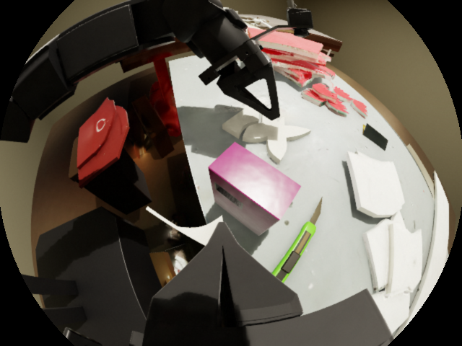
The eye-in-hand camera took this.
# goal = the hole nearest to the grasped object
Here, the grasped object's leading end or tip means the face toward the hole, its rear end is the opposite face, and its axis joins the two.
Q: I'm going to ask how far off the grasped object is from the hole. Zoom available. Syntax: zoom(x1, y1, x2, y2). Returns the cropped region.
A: zoom(170, 140, 270, 240)
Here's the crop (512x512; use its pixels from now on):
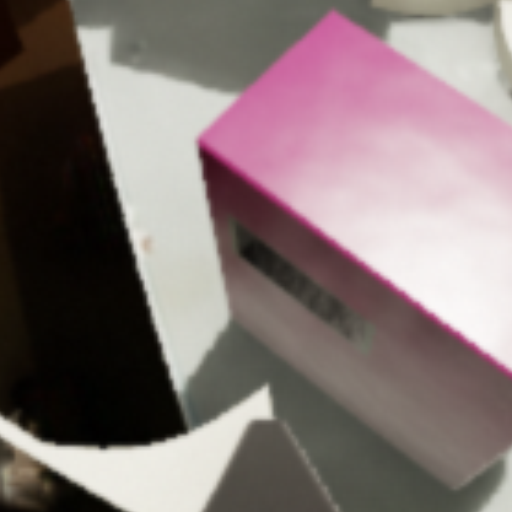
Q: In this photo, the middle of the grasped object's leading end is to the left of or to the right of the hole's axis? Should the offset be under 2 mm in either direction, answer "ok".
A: Right
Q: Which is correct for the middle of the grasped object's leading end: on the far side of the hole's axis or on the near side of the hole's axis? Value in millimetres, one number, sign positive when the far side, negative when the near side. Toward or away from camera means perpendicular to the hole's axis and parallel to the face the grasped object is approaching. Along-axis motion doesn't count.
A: +1
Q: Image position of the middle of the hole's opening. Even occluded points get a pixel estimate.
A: (298, 286)
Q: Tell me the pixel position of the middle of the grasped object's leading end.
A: (268, 392)
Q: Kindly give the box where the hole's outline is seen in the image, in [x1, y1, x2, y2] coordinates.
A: [233, 219, 368, 349]
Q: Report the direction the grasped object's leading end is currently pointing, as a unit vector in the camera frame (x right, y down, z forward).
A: [0.43, -0.77, 0.46]
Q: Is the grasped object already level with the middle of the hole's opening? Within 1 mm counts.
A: No
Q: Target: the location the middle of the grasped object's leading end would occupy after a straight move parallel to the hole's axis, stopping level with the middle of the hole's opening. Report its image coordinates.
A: (332, 319)
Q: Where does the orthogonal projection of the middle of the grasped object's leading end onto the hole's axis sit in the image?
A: (233, 358)
